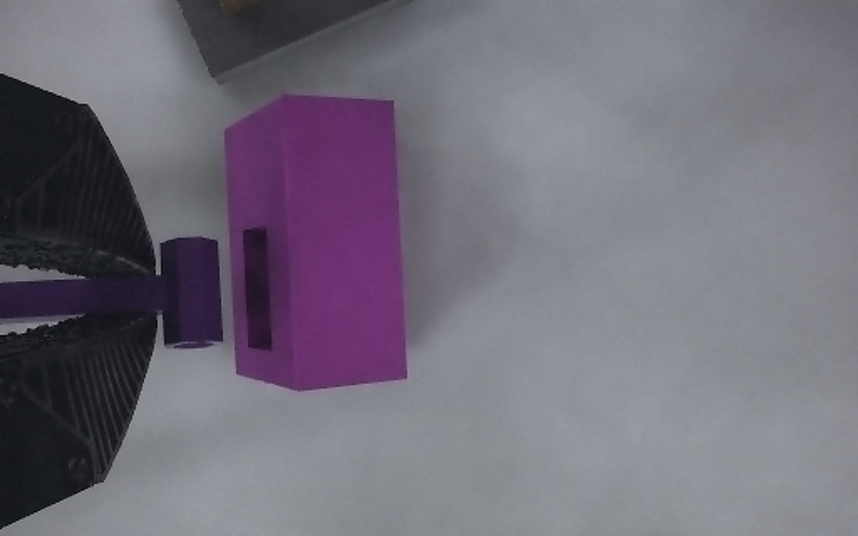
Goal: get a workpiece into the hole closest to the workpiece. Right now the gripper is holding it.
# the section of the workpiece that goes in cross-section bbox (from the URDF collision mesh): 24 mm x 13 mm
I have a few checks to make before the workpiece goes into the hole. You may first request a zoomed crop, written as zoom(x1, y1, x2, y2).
zoom(0, 96, 440, 536)
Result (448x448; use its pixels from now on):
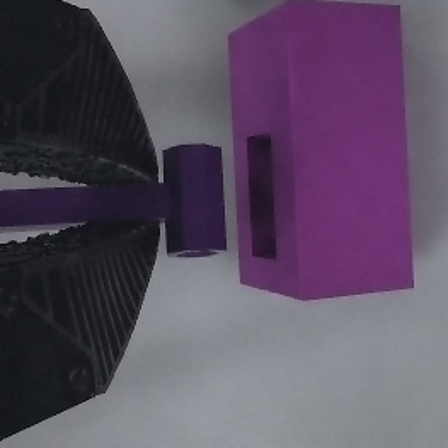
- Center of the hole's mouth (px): [261, 196]
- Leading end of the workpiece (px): [223, 200]
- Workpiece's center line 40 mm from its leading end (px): [35, 209]
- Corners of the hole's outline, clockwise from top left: [246, 137], [270, 132], [276, 260], [252, 256]
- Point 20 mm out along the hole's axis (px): [174, 201]
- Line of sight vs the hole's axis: 72°
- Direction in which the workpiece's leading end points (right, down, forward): [0.96, -0.04, 0.26]
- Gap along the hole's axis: 8.5 mm
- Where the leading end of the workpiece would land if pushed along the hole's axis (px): [259, 198]
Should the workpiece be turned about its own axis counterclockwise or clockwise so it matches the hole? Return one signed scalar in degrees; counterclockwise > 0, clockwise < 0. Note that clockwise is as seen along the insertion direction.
-11
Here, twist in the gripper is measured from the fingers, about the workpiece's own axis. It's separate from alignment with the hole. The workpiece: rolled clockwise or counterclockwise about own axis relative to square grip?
Counterclockwise
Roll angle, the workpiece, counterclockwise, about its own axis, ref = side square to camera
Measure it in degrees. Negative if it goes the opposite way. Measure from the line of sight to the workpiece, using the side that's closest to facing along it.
+11
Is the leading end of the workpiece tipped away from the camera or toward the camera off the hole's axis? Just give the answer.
Toward
